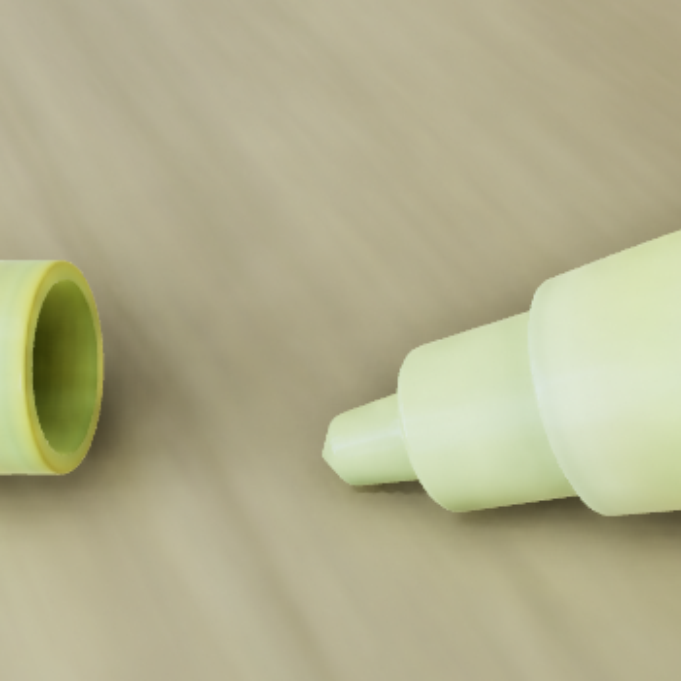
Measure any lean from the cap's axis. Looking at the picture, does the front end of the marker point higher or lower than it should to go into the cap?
lower

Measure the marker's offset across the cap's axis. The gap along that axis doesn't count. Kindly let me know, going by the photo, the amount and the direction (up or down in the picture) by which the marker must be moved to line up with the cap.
Up, 6.2 mm

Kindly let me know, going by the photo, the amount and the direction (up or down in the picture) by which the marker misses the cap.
Down, 6.2 mm

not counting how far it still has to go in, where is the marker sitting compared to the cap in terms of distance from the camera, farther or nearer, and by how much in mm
farther, 6.0 mm

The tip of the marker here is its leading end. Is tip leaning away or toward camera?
away

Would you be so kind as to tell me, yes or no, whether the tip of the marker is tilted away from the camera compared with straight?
Yes
